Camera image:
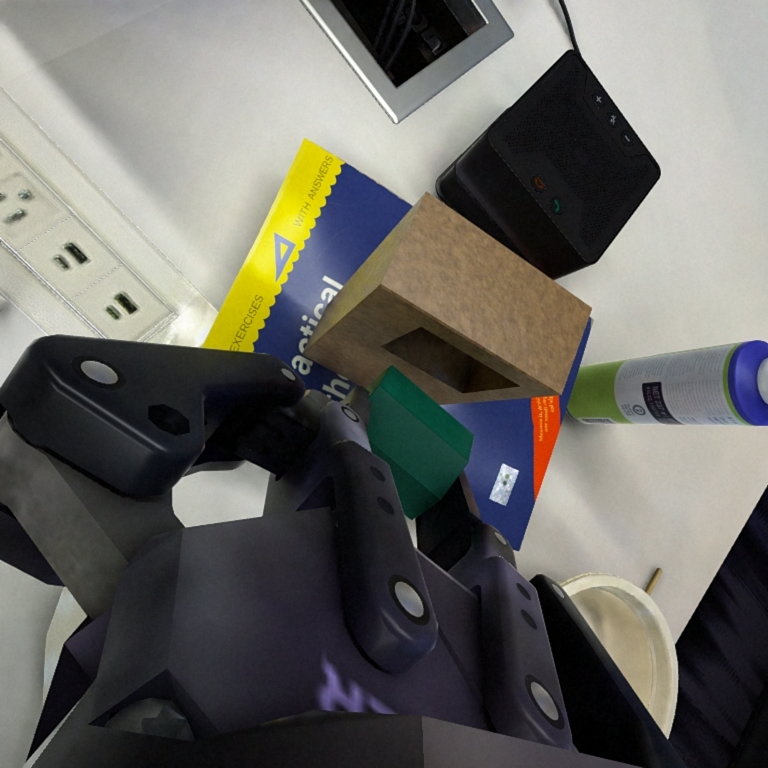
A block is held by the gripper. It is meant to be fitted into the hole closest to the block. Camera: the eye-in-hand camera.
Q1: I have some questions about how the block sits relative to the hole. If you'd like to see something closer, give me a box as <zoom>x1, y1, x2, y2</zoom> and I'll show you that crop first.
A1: <zoom>330, 300, 560, 530</zoom>
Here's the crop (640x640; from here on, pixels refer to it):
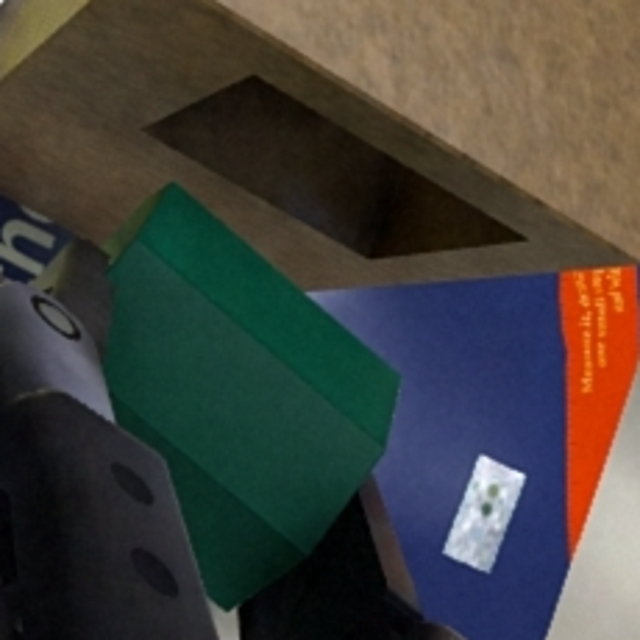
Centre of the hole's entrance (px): (319, 180)
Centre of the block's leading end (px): (272, 283)
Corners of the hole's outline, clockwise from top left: (138, 129), (253, 73), (531, 240), (368, 260)
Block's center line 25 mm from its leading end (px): (157, 429)
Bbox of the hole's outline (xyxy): [138, 73, 531, 260]
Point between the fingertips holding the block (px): (176, 409)
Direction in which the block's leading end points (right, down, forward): [0.62, -0.76, 0.20]
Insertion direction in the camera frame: [0.41, -0.88, 0.23]
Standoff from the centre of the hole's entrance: 14.8 mm
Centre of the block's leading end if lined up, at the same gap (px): (277, 278)
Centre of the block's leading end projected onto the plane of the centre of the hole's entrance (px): (313, 187)
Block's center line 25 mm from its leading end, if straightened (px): (198, 454)

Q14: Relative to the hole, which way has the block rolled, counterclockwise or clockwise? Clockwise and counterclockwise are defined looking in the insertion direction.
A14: Counterclockwise

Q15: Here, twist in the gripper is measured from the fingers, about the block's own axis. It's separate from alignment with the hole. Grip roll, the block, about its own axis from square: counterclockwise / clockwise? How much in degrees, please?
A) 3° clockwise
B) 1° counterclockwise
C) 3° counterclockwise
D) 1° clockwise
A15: C

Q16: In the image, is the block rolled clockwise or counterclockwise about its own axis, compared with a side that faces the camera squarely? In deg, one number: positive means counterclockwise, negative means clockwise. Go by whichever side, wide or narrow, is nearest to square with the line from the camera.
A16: -11

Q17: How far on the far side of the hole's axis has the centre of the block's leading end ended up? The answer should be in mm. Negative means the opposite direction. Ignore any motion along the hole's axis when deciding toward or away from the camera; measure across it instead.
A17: 3.6

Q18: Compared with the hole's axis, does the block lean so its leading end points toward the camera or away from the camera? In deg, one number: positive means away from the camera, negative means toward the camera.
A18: 0

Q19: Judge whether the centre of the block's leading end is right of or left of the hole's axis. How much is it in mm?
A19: Left, 0.4 mm

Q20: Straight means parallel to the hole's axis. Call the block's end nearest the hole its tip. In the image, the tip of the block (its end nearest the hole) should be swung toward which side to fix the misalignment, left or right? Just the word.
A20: left

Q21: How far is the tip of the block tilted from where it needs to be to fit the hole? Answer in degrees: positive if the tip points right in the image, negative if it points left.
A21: +14°
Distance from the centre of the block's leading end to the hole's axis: 3.6 mm
